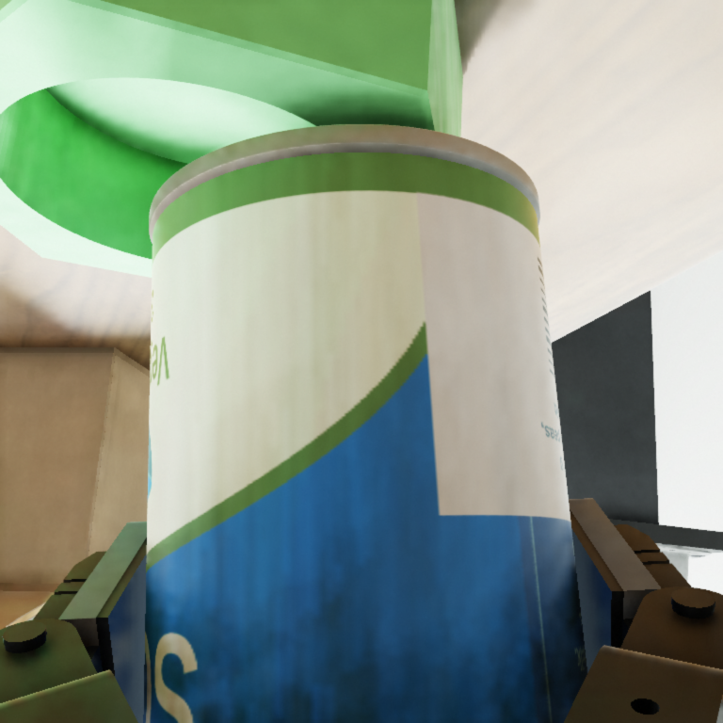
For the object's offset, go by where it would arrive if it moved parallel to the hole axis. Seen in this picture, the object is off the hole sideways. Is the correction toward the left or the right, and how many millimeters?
Toward the left, 27.2 mm

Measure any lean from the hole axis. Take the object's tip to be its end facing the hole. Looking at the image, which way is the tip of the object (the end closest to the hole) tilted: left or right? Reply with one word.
left

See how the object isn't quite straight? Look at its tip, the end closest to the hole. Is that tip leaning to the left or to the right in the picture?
Left

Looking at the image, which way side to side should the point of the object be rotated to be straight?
Right

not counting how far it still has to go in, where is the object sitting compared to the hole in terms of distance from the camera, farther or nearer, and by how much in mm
nearer, 5.0 mm
